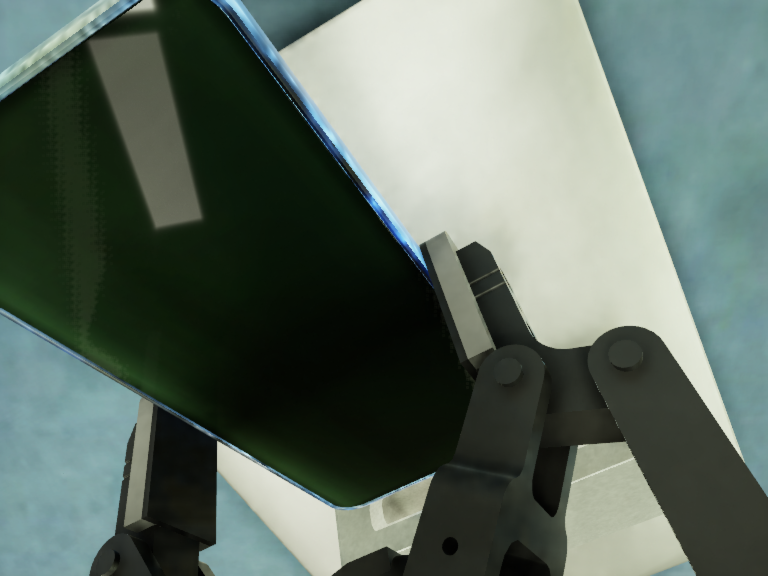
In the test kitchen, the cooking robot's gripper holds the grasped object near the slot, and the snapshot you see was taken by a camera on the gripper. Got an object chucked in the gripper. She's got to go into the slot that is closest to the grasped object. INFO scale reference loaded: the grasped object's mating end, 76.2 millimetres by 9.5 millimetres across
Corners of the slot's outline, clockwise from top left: (380, 497), (566, 419), (579, 445), (385, 525)

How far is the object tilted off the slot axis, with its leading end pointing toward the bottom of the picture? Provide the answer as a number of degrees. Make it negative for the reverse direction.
-2.6
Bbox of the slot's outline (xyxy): [380, 419, 579, 525]

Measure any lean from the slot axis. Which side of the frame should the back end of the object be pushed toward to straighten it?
Right

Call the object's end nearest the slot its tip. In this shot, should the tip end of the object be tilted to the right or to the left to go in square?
It should be tilted to the left.

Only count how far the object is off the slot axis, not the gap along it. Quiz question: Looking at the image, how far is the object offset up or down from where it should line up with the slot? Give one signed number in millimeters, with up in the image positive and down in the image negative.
-6 mm

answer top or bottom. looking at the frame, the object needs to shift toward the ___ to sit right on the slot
top
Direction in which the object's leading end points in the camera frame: [0.48, 0.56, 0.68]
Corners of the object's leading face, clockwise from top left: (353, 488), (522, 411), (532, 434), (357, 512)

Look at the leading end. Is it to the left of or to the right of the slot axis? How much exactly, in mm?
5 mm left

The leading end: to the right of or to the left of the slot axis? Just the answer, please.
Left
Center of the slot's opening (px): (474, 473)
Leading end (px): (438, 462)
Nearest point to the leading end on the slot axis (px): (449, 443)
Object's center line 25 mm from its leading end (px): (404, 433)

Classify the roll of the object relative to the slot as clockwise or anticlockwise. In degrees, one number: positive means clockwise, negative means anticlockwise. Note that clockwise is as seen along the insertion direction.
0.0

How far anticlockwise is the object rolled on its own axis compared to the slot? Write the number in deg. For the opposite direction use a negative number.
0.0
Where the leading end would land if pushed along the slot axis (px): (464, 491)
